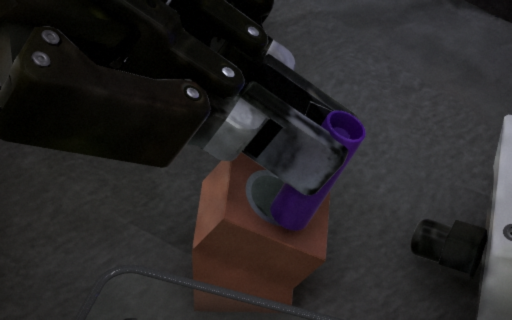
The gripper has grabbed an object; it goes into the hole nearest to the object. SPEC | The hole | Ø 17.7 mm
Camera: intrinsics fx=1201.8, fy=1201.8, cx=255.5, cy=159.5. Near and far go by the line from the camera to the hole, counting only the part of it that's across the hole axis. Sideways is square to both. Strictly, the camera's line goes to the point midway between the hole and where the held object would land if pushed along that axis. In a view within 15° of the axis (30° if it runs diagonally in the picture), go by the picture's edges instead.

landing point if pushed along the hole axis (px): (285, 218)
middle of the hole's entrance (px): (273, 197)
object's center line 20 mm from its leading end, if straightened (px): (319, 185)
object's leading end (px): (288, 214)

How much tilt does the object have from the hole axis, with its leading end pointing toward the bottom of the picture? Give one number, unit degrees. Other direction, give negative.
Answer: 10

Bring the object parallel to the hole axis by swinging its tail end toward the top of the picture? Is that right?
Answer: no

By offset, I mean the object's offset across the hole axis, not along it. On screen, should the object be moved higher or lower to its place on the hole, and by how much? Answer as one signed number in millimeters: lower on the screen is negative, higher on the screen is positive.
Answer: +7.8 mm
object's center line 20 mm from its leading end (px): (313, 176)
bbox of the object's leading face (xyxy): [269, 198, 307, 231]
